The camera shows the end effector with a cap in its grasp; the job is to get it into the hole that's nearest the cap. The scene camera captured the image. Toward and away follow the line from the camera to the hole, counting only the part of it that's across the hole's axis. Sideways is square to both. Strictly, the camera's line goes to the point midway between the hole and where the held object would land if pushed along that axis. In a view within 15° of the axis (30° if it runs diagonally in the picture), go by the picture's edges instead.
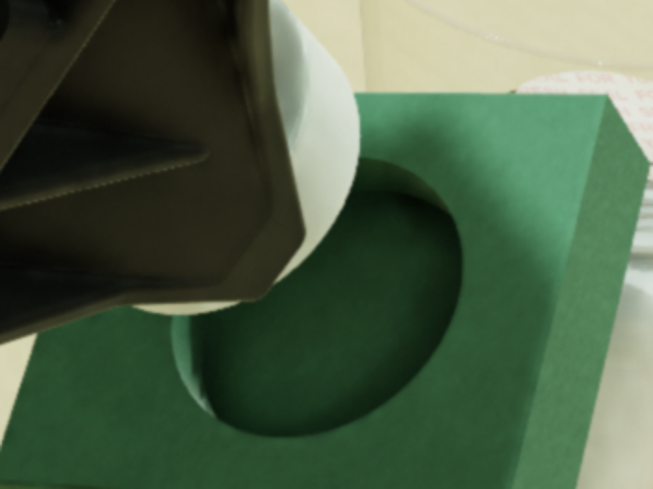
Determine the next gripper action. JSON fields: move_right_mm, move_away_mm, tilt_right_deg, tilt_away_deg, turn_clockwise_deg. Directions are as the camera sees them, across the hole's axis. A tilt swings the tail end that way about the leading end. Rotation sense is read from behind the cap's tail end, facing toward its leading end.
{"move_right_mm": -0.6, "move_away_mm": -0.3, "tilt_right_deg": 2, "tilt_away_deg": 4, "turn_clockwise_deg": 0}
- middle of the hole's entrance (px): (314, 293)
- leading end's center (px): (210, 166)
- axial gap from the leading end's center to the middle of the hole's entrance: 35.9 mm
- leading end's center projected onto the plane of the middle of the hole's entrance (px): (316, 289)
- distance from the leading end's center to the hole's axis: 0.7 mm
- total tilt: 4°
